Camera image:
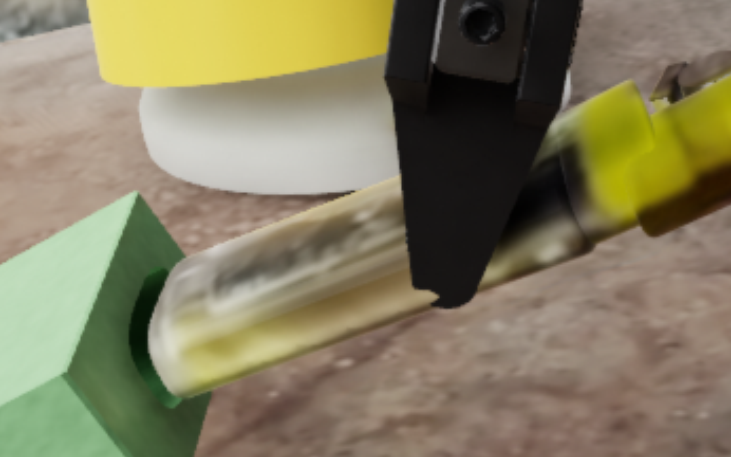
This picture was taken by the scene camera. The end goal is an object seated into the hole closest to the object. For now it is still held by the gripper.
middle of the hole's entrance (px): (165, 335)
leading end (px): (175, 331)
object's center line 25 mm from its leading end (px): (342, 266)
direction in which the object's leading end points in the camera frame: [-0.88, 0.35, 0.30]
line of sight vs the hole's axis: 65.1°
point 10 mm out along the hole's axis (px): (226, 303)
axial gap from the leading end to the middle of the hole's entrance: 2.6 mm
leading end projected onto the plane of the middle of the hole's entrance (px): (159, 339)
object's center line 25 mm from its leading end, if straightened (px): (333, 248)

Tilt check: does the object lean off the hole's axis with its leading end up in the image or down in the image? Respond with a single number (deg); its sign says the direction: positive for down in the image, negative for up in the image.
-5.8

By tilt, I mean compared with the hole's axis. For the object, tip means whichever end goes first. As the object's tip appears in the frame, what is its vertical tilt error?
Tip tilted up

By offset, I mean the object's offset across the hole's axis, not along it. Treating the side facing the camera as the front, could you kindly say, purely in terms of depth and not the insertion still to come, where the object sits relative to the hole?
In front of it
